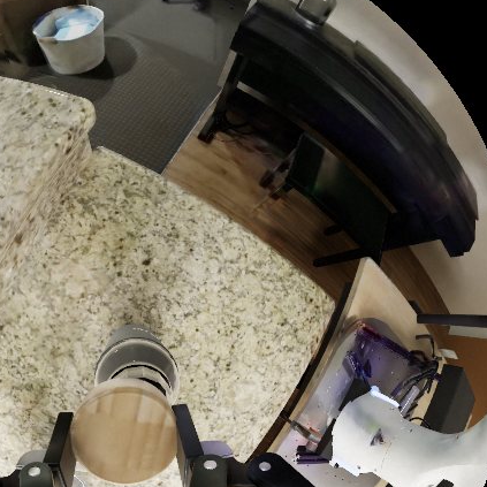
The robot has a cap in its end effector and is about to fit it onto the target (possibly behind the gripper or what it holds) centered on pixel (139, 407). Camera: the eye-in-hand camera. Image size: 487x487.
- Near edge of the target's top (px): (138, 374)

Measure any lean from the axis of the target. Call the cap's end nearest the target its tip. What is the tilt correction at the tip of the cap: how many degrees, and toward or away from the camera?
3° toward the camera

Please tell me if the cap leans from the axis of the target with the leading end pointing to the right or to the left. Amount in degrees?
0°
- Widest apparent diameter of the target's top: 69 px
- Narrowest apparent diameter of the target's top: 63 px

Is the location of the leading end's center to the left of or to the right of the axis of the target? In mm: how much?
Left, 8 mm

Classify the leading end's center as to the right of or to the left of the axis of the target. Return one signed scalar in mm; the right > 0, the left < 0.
-8

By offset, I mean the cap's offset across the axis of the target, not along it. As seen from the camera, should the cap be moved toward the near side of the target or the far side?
far
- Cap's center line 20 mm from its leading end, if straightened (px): (125, 440)
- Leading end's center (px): (125, 422)
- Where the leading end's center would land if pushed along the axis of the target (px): (126, 404)
